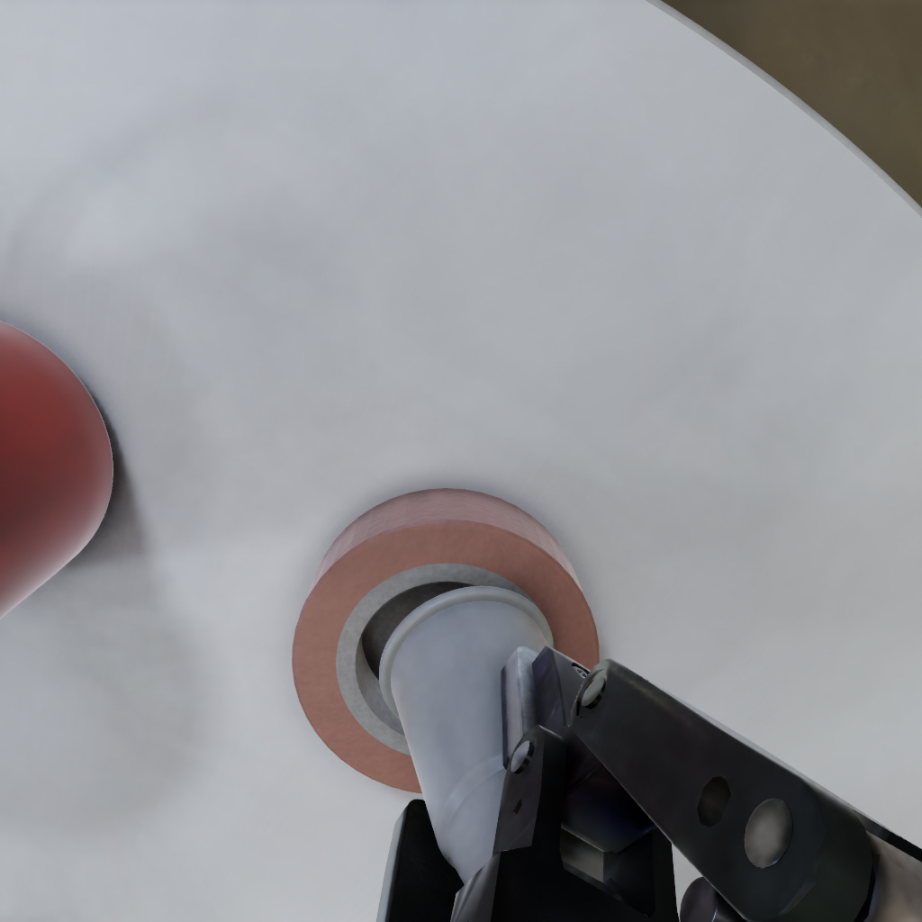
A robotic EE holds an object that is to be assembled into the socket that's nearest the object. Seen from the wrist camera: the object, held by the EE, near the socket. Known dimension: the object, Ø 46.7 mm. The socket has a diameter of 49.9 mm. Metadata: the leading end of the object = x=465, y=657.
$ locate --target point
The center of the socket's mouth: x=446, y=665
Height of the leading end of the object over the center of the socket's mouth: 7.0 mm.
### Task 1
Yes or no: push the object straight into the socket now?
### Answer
No. Swing the object's tail end 13° left and 10° to the near side, pivoting on its leading end. Move the object 5.2 mm left and 6.1 mm to the far side. Then guide it straight in.
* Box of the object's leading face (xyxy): [378, 583, 548, 726]
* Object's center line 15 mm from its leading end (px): x=481, y=696
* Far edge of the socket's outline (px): x=449, y=744
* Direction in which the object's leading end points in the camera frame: [-0.25, -0.40, 0.88]
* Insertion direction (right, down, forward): [-0.03, -0.26, 0.97]
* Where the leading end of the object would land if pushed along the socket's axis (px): x=464, y=644
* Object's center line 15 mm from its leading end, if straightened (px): x=467, y=689
